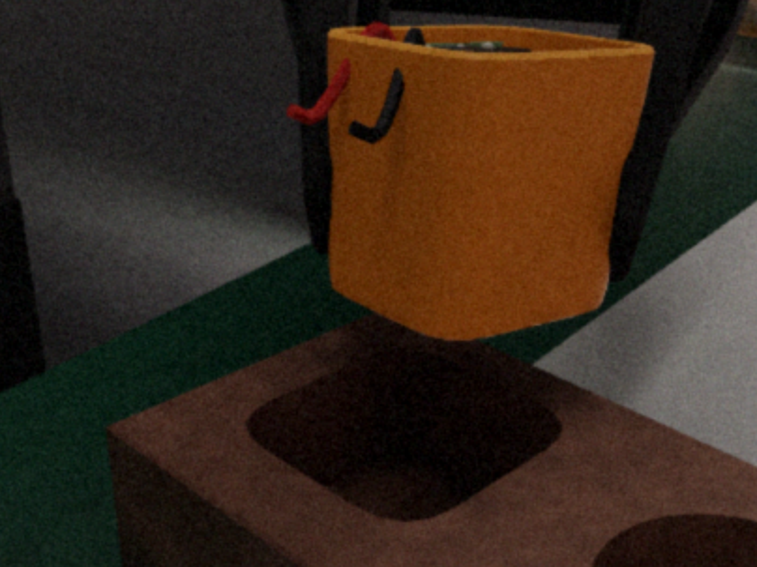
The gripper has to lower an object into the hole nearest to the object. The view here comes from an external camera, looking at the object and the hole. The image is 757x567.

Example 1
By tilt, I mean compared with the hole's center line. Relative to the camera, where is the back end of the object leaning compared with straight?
Away from the camera
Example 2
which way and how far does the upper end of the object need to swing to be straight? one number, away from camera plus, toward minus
-7°
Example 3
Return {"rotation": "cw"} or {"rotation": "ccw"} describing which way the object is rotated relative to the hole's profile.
{"rotation": "cw"}
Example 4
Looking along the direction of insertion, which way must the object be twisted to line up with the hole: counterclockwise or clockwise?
counterclockwise
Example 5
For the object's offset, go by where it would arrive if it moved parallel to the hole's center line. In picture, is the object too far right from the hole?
Yes
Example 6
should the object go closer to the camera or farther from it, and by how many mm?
closer to the camera, 6.8 mm
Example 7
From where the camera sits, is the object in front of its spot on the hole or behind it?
behind
